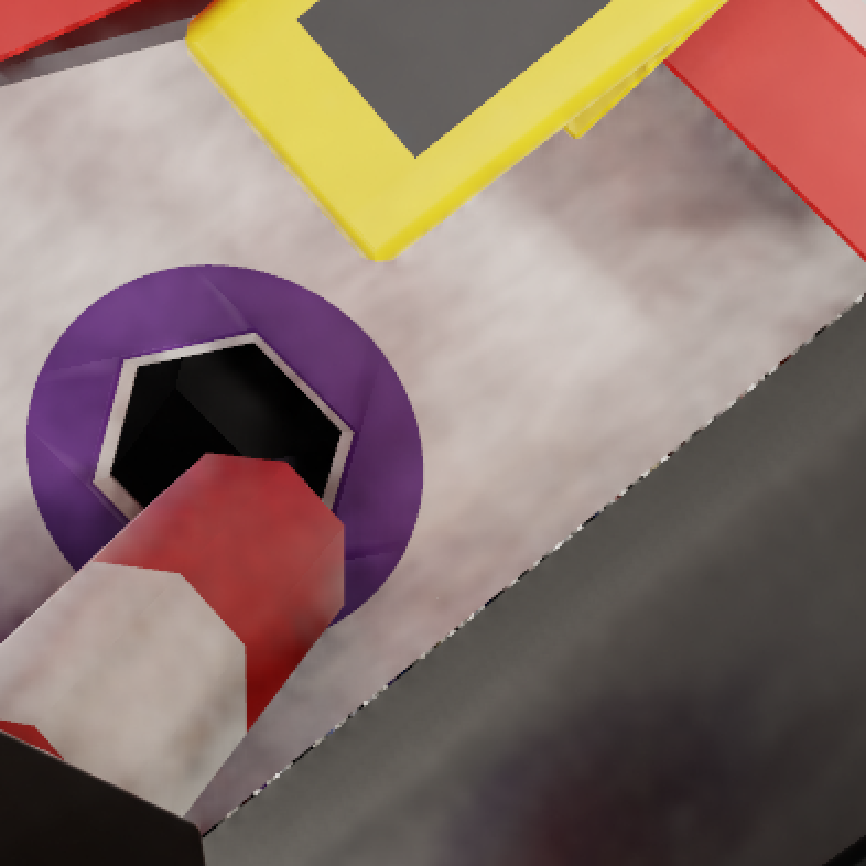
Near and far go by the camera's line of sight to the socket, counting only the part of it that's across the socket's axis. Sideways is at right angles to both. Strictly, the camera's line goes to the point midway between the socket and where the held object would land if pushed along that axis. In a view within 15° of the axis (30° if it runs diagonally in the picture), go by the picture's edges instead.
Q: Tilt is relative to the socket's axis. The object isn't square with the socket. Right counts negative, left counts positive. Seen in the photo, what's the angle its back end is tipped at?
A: 6.8°

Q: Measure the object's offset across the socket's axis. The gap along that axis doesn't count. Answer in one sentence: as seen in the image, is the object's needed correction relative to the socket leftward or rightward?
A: Its needed correction is leftward.

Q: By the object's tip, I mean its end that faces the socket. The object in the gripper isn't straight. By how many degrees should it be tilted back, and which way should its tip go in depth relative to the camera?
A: 4.4°, tip away from the camera

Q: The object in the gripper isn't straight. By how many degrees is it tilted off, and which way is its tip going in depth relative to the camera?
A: 4.4°, tip toward the camera

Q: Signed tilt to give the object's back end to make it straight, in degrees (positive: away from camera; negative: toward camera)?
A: -4.4°

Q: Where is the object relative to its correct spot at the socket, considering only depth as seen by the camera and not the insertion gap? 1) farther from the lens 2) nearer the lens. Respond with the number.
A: 1

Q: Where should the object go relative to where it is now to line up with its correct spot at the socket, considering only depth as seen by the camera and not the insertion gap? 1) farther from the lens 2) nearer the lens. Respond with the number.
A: 2
